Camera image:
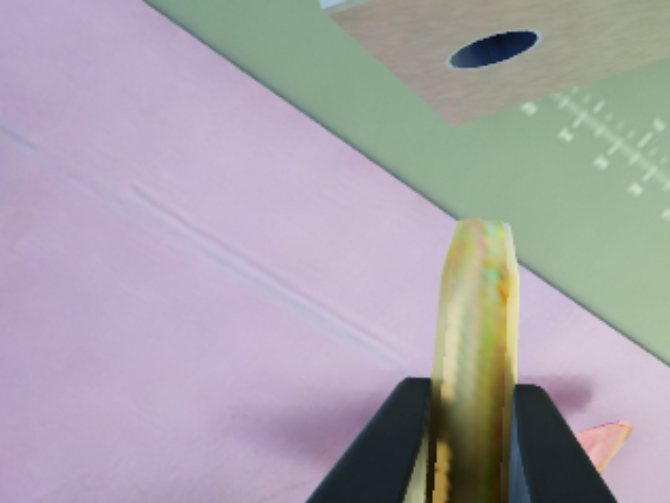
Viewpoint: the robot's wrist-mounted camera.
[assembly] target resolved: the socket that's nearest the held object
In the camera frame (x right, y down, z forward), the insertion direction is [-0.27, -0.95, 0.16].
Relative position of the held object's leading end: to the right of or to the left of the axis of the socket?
Left
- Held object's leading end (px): (483, 216)
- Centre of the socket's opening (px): (493, 50)
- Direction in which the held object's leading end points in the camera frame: [0.06, -0.99, 0.16]
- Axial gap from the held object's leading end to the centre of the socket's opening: 1.8 cm
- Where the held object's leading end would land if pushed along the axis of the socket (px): (439, 63)
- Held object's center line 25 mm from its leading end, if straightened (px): (548, 442)
